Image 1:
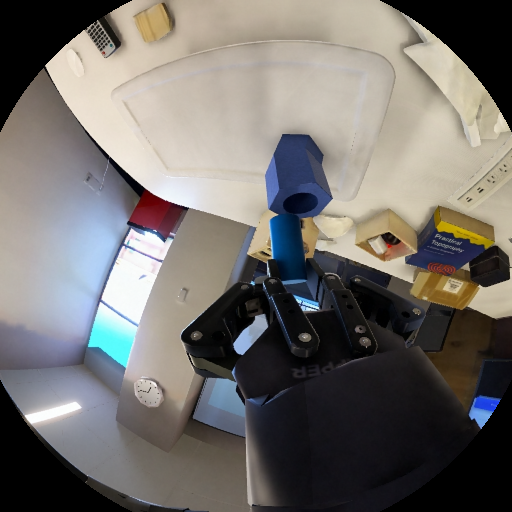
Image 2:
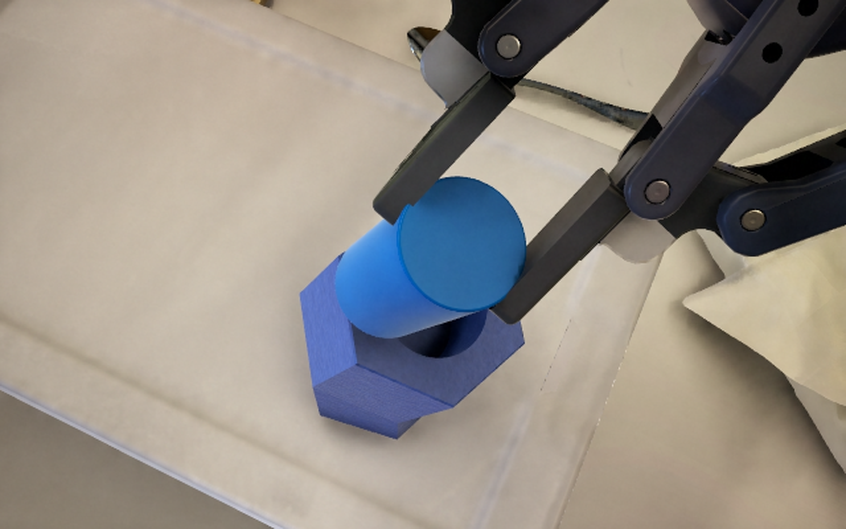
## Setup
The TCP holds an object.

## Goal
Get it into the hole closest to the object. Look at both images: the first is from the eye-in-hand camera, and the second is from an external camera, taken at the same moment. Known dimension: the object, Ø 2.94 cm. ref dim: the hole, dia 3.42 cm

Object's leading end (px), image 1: x=284, y=220
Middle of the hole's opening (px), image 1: x=300, y=203
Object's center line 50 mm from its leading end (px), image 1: x=289, y=272
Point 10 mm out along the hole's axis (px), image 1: x=302, y=212
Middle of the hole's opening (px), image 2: x=435, y=300
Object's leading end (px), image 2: x=386, y=285
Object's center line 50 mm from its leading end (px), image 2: x=449, y=250
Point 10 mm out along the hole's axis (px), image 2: x=448, y=292
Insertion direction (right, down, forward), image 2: [-0.37, 0.26, 0.89]
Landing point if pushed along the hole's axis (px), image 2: x=373, y=294
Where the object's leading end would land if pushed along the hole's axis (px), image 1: x=283, y=210
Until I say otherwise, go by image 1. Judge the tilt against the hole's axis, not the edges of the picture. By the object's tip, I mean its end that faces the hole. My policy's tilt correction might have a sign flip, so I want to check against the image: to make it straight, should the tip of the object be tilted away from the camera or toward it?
The tip should be tilted away from the camera.
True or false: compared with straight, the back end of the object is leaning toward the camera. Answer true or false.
false
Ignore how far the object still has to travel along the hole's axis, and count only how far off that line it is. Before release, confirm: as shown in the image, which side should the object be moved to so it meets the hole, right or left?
Right
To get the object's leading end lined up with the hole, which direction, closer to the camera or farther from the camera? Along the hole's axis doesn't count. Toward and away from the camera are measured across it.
Closer
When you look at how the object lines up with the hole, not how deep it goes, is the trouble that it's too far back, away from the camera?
Yes
